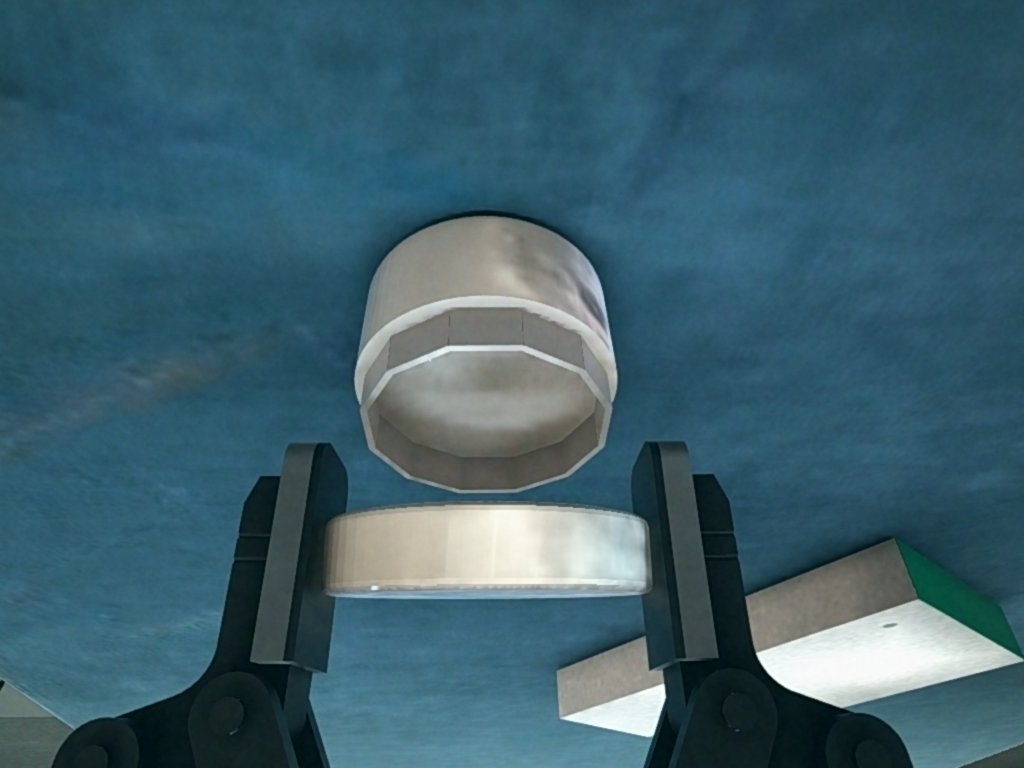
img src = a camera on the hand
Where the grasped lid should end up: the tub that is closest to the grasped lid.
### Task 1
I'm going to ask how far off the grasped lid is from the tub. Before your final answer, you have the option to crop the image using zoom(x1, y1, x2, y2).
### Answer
zoom(220, 210, 770, 760)
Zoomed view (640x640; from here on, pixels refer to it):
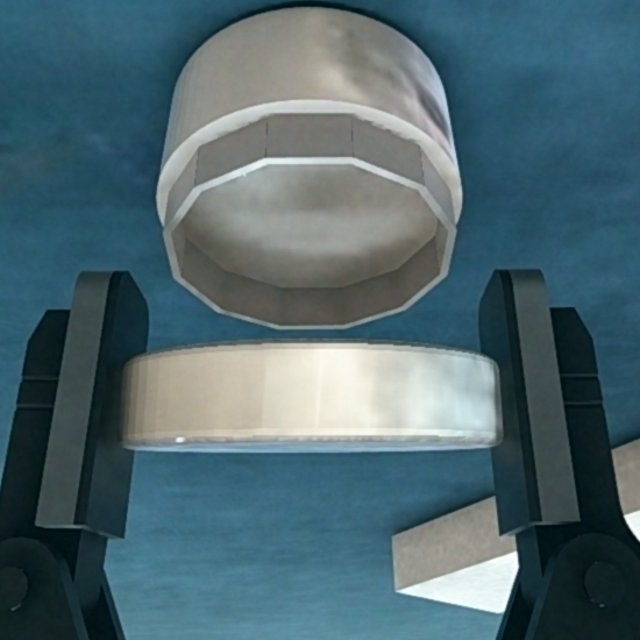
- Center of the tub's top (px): (310, 254)
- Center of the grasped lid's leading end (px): (312, 365)
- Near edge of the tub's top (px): (310, 153)
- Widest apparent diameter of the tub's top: 292 px
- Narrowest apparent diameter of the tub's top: 173 px
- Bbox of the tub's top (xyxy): [162, 156, 453, 329]
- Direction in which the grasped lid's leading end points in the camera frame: [-0.01, -0.95, 0.32]
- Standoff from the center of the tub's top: 22.5 mm
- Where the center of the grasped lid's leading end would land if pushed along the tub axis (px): (311, 252)
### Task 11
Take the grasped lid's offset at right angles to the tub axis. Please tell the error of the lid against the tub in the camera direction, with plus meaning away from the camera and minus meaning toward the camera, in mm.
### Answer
-0.8 mm
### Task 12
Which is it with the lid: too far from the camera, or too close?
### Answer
Too close to the camera, 0.8 mm.
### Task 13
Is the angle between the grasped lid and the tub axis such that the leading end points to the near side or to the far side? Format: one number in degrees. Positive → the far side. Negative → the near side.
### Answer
-21.5
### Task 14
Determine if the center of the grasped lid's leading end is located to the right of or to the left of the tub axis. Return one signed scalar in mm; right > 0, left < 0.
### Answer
0.2
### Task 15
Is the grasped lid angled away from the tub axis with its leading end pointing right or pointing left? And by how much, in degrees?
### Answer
Right, 0.5 degrees
